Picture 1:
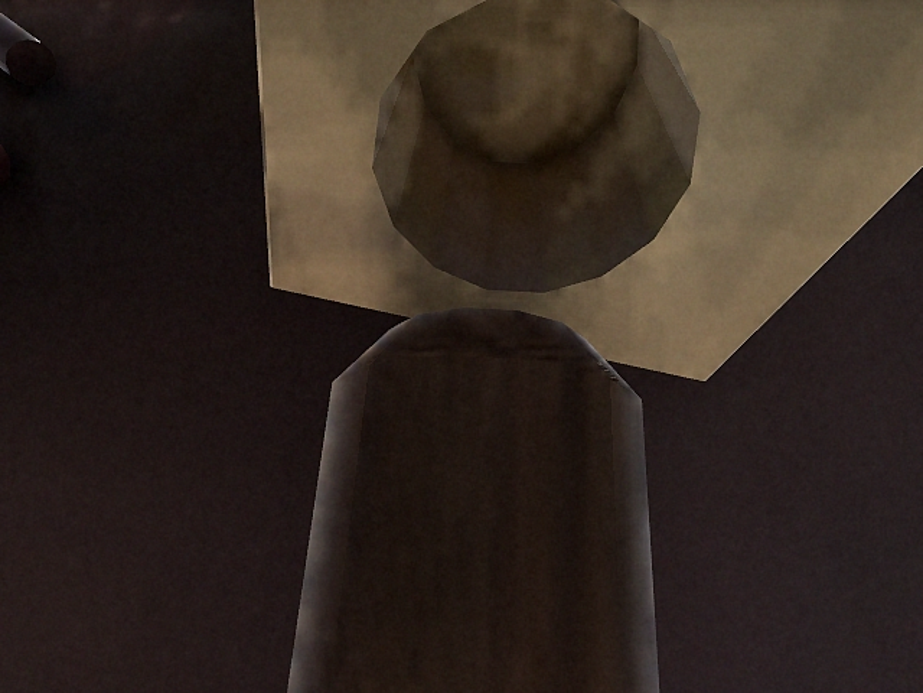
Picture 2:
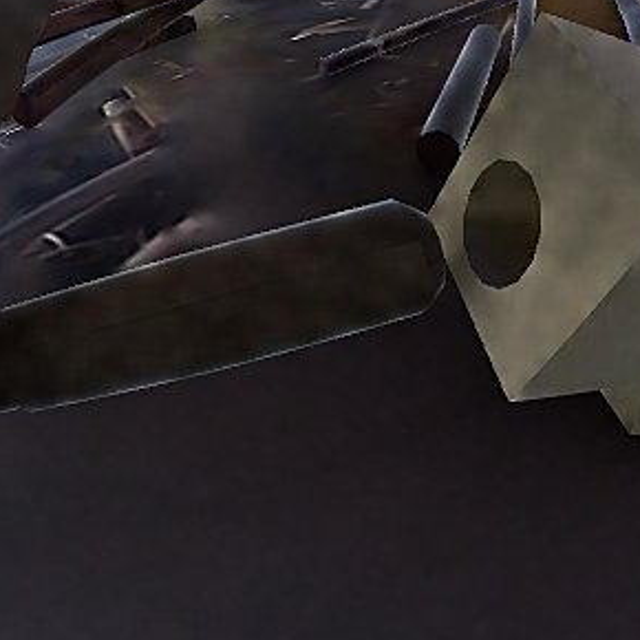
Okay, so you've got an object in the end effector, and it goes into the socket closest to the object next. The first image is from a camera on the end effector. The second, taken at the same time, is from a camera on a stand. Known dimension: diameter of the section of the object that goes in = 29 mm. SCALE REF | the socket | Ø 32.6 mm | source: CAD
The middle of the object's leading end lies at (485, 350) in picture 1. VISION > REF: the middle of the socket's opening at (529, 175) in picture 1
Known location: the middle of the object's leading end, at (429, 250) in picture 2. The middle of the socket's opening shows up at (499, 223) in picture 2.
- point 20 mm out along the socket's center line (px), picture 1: (536, 311)
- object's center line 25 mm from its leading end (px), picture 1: (473, 633)
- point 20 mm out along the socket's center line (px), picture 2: (429, 218)
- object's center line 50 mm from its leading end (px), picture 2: (230, 304)
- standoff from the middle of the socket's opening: 14.4 mm
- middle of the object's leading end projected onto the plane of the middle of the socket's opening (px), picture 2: (477, 252)
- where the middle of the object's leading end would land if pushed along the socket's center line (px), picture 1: (489, 259)
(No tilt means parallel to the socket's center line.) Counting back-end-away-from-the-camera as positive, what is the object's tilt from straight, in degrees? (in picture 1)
21 degrees
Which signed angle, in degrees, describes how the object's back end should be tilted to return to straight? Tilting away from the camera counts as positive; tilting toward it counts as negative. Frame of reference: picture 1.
-21°
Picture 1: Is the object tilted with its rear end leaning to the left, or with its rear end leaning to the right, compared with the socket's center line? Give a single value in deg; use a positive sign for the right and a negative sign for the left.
-1
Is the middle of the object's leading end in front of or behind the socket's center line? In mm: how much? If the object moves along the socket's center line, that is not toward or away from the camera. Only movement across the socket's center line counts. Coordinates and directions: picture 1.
behind, 10.8 mm
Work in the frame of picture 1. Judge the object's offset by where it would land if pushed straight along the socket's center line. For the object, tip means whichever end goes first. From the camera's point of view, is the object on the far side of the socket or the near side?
The far side
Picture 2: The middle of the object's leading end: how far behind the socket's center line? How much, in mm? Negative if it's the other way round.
8.7
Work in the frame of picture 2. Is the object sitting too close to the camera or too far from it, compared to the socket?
Too far
